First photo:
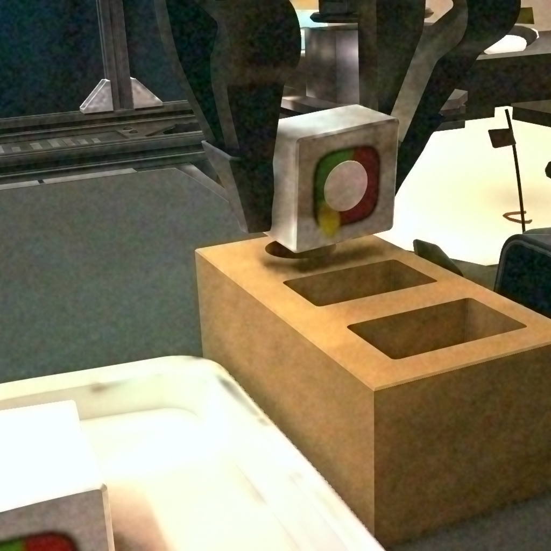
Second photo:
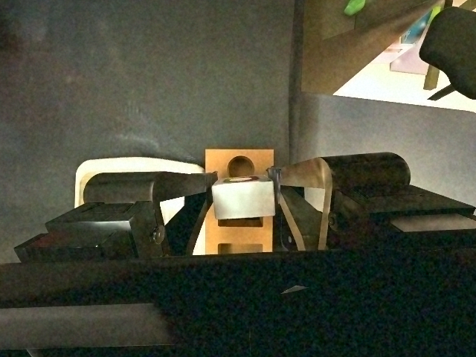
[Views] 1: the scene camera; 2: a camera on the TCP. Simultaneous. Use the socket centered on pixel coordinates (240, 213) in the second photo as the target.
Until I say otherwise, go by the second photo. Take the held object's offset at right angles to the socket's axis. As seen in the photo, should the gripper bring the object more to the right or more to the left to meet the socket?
It should bring it more to the left.
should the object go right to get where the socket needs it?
no
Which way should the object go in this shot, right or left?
It should go left.
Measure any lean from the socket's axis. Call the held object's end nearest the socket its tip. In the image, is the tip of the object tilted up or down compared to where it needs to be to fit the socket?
up
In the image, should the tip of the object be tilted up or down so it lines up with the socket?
down
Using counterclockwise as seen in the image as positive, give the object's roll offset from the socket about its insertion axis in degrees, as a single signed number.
5
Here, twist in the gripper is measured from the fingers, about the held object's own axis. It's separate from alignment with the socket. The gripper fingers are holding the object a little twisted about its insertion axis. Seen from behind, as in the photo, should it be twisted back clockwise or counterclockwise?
Clockwise
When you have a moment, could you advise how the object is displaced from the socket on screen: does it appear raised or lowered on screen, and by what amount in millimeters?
Raised, 22.7 mm
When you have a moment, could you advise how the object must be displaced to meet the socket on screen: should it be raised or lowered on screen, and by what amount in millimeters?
Lowered, 22.7 mm
